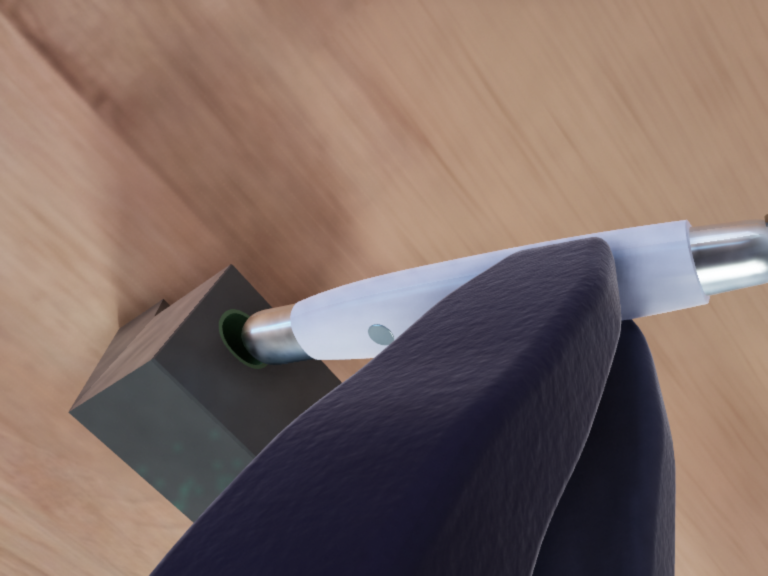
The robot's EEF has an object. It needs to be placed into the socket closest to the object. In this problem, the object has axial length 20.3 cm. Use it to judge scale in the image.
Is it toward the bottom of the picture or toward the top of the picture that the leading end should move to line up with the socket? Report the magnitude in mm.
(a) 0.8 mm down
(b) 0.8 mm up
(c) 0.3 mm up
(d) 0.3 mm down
b

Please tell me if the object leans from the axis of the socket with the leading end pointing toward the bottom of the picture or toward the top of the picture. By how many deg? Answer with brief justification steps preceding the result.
Leading end at (249, 341)
50 mm back along its center line: (448, 302)
If it were straight, that would be at (427, 238)
The difference has a component of 65.6 px toward the bottom of the picture
At about 5.56 px/mm, that's 65.6 / 5.56 = 11.8 mm
Its rear end leans asin(11.8 / 50) = 14° that way, so its leading end points toward the top of the picture
Final answer: Up, 14°

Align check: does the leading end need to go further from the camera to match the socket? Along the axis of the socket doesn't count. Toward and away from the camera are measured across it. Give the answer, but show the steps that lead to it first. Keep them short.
Leading end at (249, 341), socket at (245, 339)
Gap along the axis ≈ 6.0 mm
Pushed straight in, it lands at (231, 351)
Its miss has a component of 18.2 px nearer to the camera
Scale that way ≈ 3.14 px/mm
Offset = 18.2 / 3.14 = 5.8 mm
Final answer: Yes

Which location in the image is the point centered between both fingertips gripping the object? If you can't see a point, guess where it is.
(580, 290)

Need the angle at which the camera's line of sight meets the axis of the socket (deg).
47°

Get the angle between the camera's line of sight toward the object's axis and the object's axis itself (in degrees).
45°

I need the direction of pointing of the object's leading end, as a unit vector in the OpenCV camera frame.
[-0.82, 0.18, 0.54]

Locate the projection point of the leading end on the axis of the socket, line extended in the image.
(262, 329)

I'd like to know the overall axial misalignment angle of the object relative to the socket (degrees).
14°
